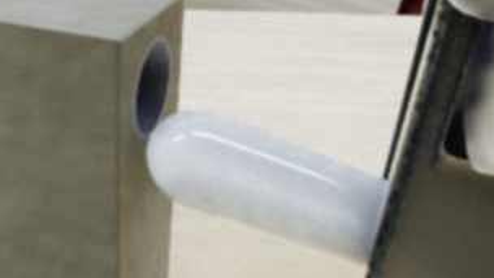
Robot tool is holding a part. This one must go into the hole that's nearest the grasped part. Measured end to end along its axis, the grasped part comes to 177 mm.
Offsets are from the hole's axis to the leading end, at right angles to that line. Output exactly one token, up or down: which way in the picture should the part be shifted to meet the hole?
up
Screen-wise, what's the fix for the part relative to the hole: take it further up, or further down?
Take it further up on the screen.
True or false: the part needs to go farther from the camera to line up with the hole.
True
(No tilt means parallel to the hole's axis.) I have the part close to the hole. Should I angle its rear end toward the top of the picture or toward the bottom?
Top
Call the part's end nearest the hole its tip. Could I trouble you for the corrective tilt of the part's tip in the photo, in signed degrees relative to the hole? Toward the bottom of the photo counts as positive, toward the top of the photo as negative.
+9°
